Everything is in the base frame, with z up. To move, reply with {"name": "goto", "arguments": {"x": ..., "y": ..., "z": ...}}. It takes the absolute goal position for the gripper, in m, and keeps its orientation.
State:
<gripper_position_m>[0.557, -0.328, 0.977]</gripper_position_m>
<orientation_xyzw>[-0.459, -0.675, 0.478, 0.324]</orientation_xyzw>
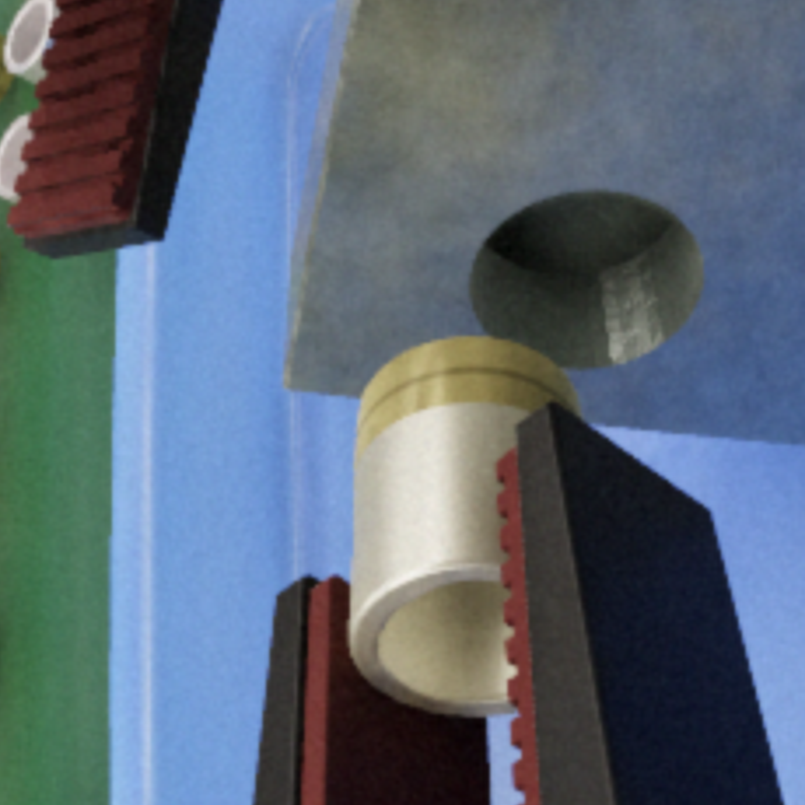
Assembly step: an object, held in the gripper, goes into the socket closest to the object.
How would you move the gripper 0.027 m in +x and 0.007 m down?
{"name": "goto", "arguments": {"x": 0.584, "y": -0.328, "z": 0.970}}
